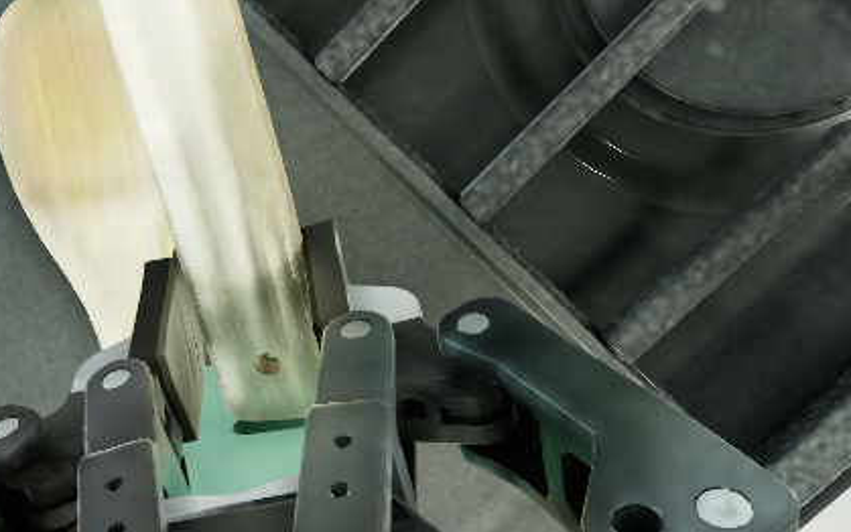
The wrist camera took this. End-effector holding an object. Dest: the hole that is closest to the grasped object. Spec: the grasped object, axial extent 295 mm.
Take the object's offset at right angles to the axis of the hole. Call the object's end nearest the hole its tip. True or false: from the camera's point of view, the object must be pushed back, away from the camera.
False
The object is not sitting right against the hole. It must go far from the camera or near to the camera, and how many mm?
Near to the camera, by 1.5 mm.
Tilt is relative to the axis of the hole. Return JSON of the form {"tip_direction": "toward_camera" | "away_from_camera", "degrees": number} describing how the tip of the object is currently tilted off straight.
{"tip_direction": "away_from_camera", "degrees": 13.8}
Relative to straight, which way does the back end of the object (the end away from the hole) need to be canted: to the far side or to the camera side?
Far side
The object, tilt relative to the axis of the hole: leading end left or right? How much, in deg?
0.8 deg left
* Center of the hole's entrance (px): (287, 420)
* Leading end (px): (284, 410)
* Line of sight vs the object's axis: 43.5 deg
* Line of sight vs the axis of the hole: 56.7 deg
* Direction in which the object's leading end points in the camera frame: [0.24, 0.76, 0.61]
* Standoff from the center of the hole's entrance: 1.8 mm
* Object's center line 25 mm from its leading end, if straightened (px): (254, 321)
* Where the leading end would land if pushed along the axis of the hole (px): (286, 416)
